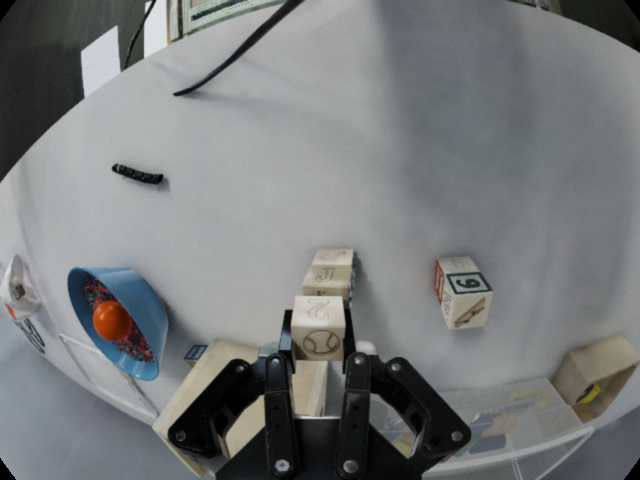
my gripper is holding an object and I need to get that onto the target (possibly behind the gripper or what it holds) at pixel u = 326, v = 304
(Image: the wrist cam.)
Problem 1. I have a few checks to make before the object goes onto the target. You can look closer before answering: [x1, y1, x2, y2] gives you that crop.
[260, 240, 370, 350]
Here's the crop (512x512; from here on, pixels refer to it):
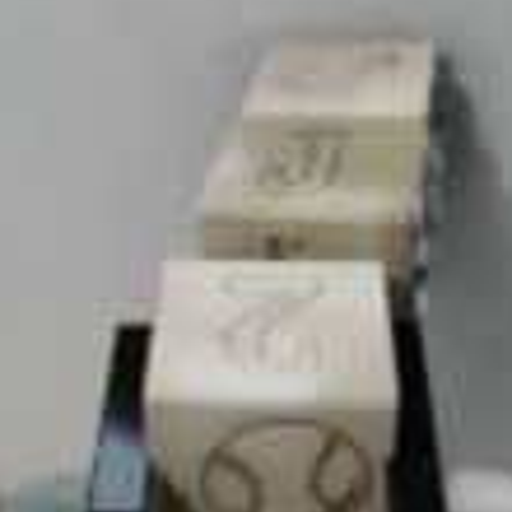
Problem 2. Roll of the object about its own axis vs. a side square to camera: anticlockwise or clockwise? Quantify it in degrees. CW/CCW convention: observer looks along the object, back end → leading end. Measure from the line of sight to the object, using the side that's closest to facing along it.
0 degrees
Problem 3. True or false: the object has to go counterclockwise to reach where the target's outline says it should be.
True.
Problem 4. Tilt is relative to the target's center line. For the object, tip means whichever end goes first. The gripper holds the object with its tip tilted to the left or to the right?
The tip is tilted to the left.
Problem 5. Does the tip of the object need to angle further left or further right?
Further right
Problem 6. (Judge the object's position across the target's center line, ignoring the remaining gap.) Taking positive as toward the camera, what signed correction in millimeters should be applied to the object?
+5.1 mm
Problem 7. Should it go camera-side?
Yes.
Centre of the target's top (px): x=307, y=302
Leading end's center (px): x=272, y=341
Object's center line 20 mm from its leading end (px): x=271, y=434
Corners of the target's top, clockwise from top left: x=191, y=209, x=414, y=216, x=416, y=386, x=211, y=376
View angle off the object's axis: 38 degrees
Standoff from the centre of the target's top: 4.7 mm
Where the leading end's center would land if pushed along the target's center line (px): x=278, y=323
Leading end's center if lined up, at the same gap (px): x=302, y=320
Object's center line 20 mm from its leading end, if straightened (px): x=245, y=432
